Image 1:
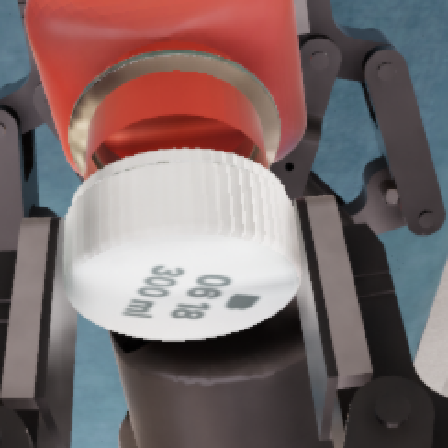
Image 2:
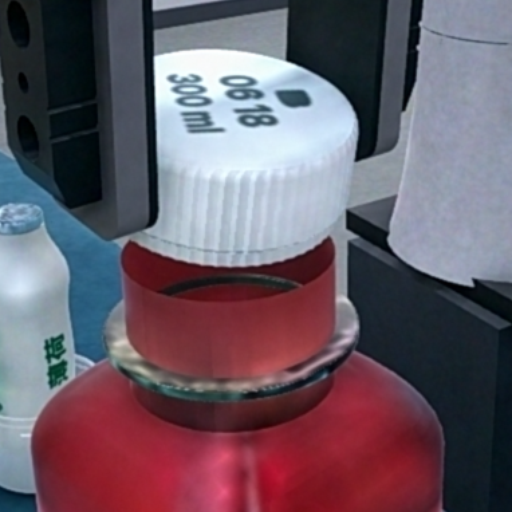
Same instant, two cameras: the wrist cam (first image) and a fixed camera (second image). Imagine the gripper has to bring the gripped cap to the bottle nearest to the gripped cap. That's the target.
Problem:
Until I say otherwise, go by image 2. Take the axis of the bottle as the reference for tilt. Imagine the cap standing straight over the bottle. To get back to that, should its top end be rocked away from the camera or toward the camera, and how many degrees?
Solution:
Away from the camera, 10 degrees.
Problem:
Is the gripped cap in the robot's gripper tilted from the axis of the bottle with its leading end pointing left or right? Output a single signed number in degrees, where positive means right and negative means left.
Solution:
-7
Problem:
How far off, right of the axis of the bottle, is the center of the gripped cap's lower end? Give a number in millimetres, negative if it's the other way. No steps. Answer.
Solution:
-1.0
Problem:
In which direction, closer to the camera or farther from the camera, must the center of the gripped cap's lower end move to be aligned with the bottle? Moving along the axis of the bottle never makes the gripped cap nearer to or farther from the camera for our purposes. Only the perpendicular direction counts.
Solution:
Closer
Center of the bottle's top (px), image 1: (174, 140)
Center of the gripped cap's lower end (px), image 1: (179, 210)
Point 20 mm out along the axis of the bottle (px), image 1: (178, 211)
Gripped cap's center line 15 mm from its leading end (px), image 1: (183, 283)
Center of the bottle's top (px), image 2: (231, 320)
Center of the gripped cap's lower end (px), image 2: (220, 196)
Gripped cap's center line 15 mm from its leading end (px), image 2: (228, 115)
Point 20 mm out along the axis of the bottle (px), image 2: (226, 211)
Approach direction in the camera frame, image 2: [0.03, 0.94, 0.35]
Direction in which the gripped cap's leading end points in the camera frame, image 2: [-0.10, 0.86, 0.50]
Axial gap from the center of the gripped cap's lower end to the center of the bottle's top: 21.8 mm
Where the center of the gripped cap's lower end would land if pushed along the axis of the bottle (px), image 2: (224, 315)
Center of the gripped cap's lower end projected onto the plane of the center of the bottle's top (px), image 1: (175, 132)
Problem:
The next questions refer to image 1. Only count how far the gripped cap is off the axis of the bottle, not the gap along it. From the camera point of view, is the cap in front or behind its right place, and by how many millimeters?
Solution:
In front, 2.1 mm
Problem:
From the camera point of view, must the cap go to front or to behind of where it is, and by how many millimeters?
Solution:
To behind, 2.1 mm
